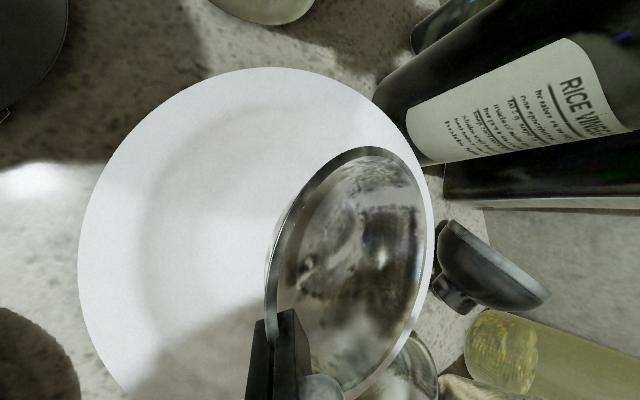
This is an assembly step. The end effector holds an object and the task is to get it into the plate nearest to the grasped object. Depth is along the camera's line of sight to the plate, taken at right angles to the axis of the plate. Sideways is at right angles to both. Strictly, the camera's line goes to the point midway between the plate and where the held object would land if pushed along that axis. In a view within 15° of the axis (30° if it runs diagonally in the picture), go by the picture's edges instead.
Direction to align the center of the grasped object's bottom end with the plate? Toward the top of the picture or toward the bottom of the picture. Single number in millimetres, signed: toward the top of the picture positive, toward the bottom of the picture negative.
-0.3
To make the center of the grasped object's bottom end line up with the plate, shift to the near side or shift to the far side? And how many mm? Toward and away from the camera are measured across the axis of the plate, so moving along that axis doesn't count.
near side, 0.9 mm
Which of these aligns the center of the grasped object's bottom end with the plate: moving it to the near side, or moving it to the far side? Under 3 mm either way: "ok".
ok
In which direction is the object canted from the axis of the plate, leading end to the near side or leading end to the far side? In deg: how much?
near side, 17 degrees
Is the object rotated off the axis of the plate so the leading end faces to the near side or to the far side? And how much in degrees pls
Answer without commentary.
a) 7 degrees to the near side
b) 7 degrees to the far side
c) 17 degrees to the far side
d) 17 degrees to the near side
d
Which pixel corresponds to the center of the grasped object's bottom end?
[327, 251]
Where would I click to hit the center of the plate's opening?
[312, 246]
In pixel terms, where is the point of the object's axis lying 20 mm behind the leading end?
[354, 261]
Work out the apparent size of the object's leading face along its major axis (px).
133 px
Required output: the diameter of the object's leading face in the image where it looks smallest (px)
92 px
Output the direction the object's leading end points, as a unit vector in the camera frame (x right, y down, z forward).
[-0.66, -0.09, 0.75]
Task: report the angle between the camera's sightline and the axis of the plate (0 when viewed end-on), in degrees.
26 degrees
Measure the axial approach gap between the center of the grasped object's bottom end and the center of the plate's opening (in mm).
20.6 mm
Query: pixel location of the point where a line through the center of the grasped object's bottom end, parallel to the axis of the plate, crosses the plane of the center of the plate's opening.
[313, 246]
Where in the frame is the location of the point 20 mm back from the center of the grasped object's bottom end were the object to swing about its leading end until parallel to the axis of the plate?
[345, 258]
